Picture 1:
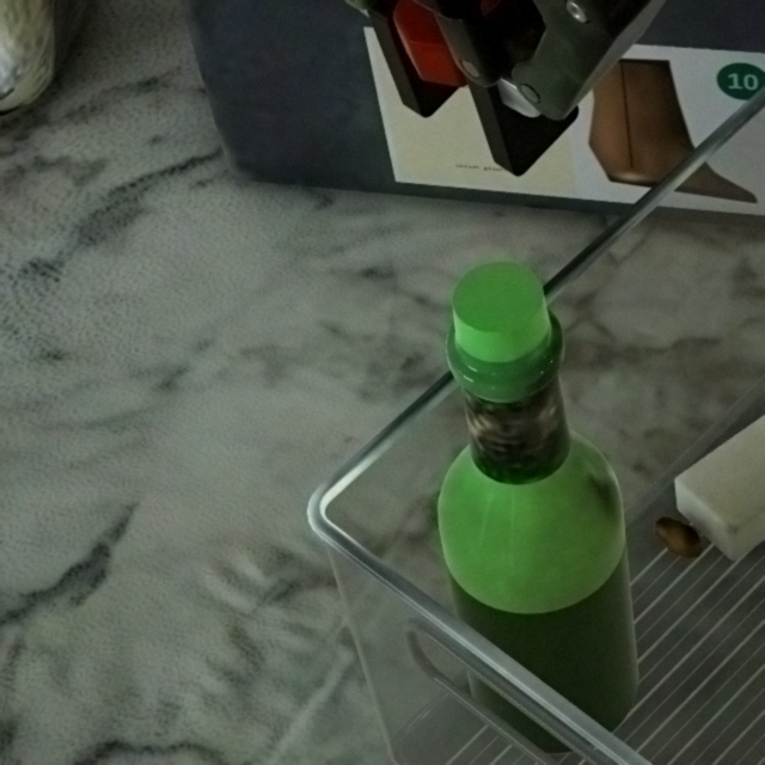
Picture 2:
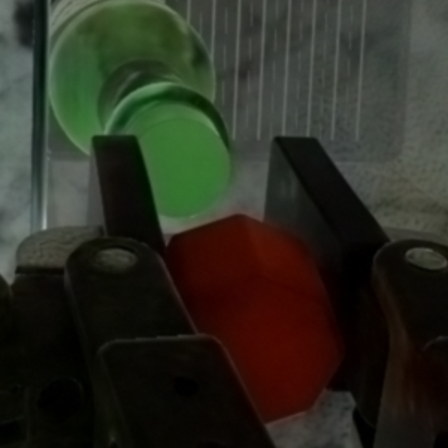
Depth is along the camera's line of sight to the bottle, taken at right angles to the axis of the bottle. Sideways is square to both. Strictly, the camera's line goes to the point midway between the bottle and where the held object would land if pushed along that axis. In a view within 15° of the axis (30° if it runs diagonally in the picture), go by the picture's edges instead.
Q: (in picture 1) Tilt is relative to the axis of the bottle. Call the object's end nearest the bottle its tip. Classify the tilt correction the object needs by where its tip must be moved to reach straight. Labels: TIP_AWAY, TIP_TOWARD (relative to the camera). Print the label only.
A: TIP_TOWARD
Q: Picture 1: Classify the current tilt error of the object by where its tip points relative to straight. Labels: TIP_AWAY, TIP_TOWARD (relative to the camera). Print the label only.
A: TIP_AWAY
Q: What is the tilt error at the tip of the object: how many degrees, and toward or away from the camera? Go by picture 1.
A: 6.9° away from the camera
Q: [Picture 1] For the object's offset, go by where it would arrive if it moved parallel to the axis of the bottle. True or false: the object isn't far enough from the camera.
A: False
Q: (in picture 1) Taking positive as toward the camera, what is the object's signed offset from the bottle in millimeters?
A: -7.3 mm
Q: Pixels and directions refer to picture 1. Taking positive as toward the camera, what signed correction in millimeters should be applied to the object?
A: +7.3 mm
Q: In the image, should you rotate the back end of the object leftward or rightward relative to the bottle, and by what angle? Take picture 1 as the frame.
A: Rightward, 8.1°
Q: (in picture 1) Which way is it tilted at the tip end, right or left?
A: right
